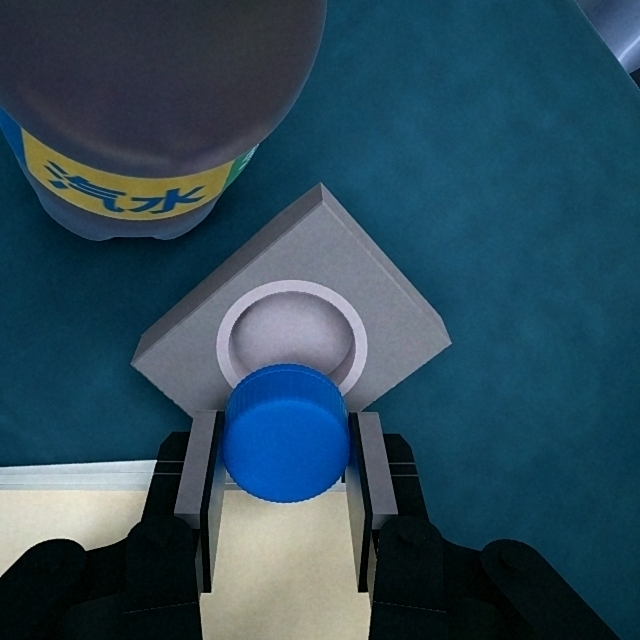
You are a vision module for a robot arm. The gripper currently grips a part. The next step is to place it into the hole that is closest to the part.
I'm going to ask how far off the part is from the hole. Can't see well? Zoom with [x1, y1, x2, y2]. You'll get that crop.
[110, 250, 430, 570]
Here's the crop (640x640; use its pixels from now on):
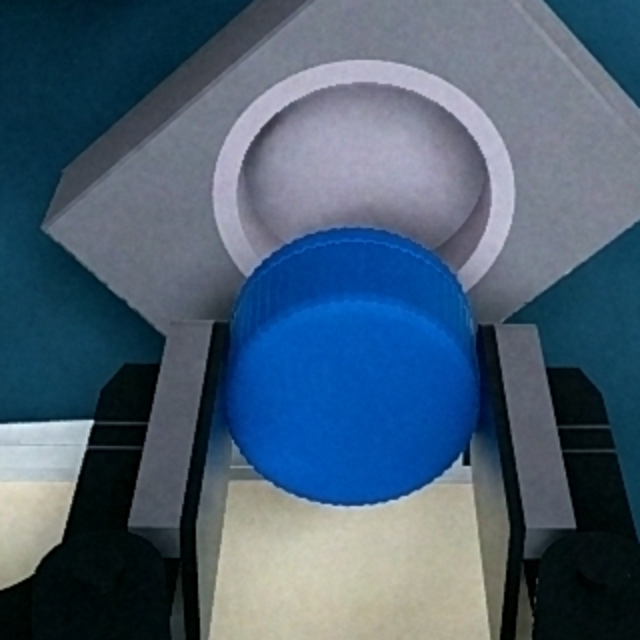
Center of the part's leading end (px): (352, 332)
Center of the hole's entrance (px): (364, 199)
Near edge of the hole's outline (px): (366, 82)
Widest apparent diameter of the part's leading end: 243 px
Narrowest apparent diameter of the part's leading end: 204 px
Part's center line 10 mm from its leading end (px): (352, 377)
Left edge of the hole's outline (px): (236, 197)
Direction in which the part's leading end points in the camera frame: [-0.05, -0.43, 0.90]
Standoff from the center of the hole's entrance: 4.0 mm
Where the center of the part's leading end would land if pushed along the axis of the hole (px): (352, 315)
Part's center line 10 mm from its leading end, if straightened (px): (351, 377)

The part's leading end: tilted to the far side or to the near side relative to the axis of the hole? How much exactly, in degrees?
0°

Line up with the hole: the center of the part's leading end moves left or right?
Right

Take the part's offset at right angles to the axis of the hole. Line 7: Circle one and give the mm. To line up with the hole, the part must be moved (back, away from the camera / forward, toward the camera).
Forward, toward the camera, 17.0 mm

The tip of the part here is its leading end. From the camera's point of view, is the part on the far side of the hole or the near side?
The far side

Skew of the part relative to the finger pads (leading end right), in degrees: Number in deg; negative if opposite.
-1
